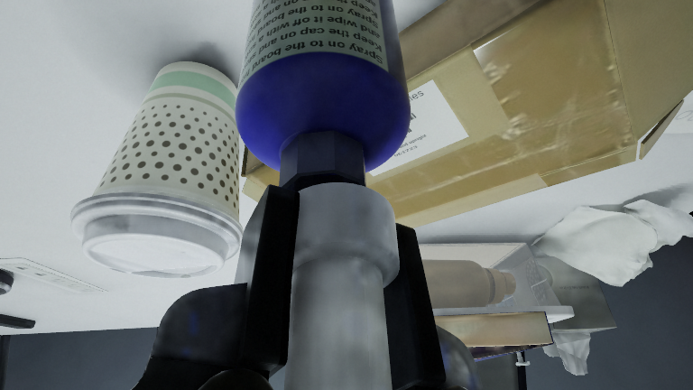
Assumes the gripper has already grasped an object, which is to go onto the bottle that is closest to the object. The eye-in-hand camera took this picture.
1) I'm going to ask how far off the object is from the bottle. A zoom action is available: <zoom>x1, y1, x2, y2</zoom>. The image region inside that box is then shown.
<zoom>150, 70, 470, 390</zoom>
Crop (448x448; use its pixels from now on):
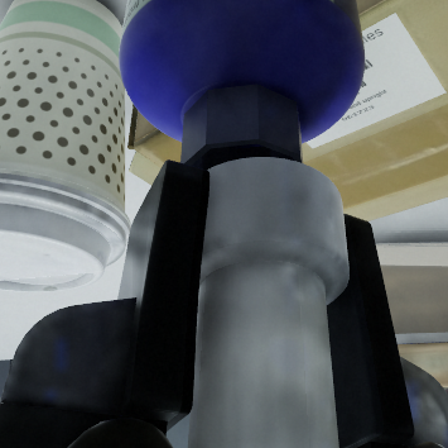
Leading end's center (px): (261, 210)
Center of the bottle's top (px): (244, 173)
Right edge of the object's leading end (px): (341, 209)
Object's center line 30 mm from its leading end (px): (263, 384)
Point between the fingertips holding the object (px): (253, 217)
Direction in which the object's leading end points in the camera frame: [-0.03, -0.76, 0.65]
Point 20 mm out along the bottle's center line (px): (245, 278)
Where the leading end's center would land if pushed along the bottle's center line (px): (260, 173)
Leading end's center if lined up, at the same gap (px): (244, 210)
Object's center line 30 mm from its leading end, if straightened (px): (266, 393)
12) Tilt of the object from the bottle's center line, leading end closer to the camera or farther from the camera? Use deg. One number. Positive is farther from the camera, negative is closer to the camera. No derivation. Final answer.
12
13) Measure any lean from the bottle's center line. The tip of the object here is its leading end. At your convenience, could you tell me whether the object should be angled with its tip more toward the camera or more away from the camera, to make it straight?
Toward
